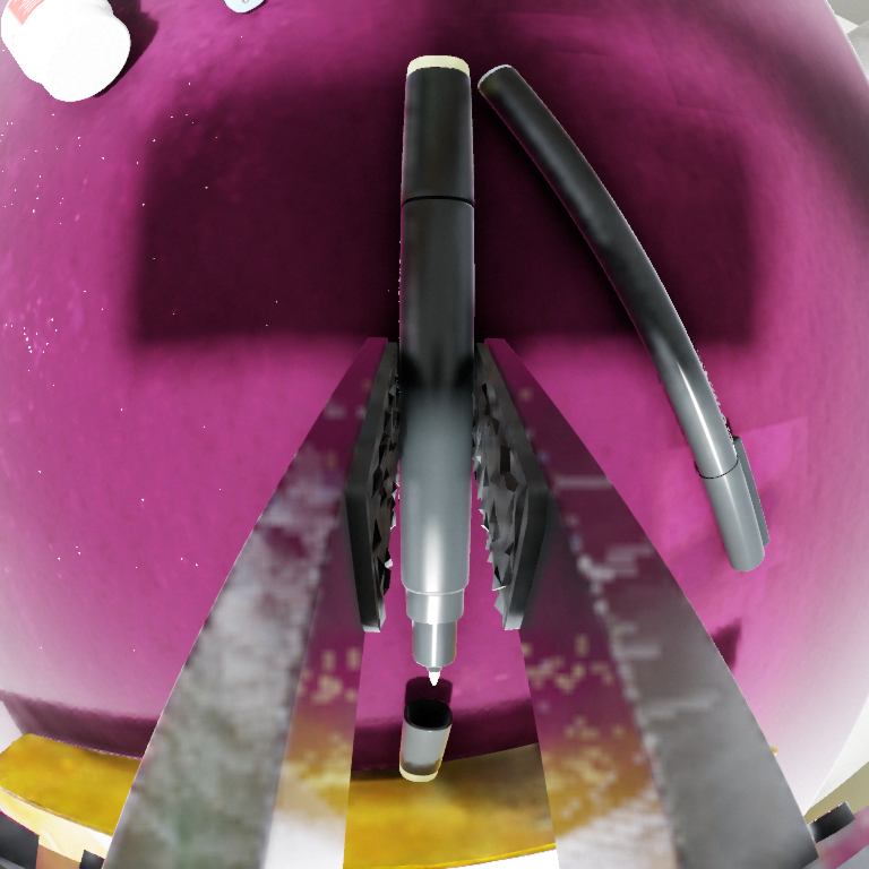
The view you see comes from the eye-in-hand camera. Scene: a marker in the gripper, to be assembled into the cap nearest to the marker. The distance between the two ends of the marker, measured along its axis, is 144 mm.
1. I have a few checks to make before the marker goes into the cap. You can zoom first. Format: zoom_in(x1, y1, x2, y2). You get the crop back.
zoom_in(350, 490, 640, 780)
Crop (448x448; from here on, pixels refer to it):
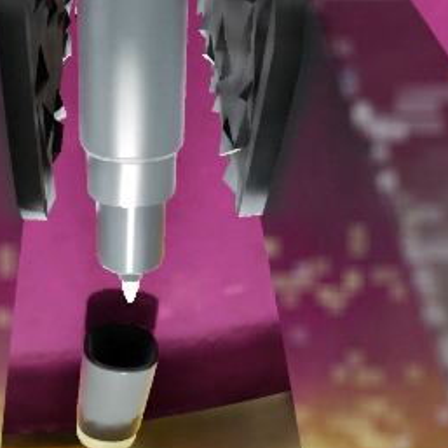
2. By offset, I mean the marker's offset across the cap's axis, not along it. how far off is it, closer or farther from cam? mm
closer, 6.8 mm
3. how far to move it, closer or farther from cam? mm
farther, 6.8 mm
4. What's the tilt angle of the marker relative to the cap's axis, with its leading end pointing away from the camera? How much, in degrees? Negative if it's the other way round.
-1
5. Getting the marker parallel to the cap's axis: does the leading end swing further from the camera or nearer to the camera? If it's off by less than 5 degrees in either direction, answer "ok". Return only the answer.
ok
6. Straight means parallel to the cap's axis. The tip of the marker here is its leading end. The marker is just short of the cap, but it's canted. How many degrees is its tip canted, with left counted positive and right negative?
-7°
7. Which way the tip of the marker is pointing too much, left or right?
It points too much to the right.
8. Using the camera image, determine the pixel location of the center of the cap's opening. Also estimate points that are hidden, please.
(121, 344)
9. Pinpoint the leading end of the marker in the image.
(130, 299)
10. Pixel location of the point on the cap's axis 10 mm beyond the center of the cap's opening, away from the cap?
(128, 305)
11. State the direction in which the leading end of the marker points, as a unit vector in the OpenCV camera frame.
[-0.01, 0.99, 0.13]
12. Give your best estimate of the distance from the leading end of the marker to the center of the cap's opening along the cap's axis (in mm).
17.4
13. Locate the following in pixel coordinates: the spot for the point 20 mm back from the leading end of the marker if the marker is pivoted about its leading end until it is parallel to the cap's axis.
(147, 198)
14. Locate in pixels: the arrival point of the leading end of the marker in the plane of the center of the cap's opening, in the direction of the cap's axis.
(117, 370)
